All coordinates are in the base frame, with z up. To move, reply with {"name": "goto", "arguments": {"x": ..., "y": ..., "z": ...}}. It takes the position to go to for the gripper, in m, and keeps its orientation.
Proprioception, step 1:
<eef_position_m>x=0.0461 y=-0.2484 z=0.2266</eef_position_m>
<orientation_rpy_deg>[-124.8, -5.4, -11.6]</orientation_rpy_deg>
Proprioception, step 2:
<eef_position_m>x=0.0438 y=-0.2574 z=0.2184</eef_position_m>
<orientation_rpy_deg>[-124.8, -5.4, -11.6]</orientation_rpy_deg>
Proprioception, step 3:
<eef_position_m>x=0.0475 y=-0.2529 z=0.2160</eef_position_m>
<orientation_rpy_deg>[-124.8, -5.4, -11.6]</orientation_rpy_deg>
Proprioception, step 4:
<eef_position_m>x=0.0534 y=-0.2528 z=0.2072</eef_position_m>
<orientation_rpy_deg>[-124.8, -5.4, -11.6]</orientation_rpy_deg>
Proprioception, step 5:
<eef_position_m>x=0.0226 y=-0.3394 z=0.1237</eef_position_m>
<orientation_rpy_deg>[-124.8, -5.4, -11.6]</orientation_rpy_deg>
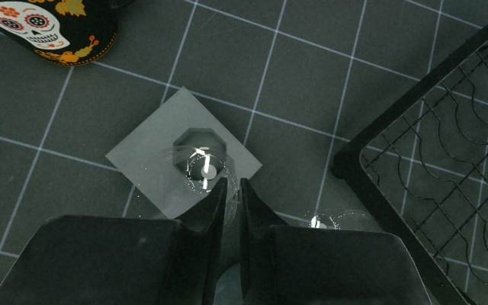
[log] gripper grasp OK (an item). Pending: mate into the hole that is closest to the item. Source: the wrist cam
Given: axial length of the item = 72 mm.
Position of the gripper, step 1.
x=0.0461 y=-0.2484 z=0.2266
